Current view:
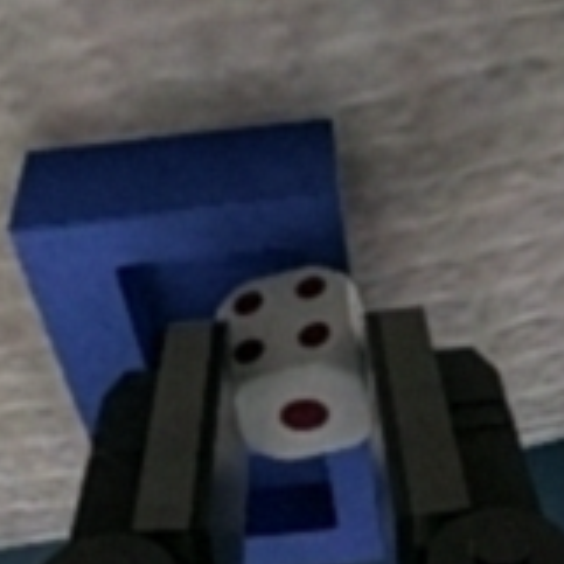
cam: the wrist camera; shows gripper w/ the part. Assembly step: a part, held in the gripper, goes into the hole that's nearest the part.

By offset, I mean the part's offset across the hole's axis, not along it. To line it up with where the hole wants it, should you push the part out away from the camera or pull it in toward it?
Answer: Push out
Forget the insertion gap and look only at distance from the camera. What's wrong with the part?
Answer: Too close to the camera.
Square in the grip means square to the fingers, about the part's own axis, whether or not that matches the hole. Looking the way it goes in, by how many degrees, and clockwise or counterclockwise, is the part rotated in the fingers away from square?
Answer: It's rotated 13° counterclockwise away from square.
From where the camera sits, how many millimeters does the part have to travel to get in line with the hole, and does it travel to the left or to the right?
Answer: 10.3 mm, to the left
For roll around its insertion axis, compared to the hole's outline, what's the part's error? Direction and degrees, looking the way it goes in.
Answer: Counterclockwise 10°
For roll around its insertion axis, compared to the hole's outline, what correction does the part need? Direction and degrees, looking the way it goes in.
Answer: Clockwise 10°
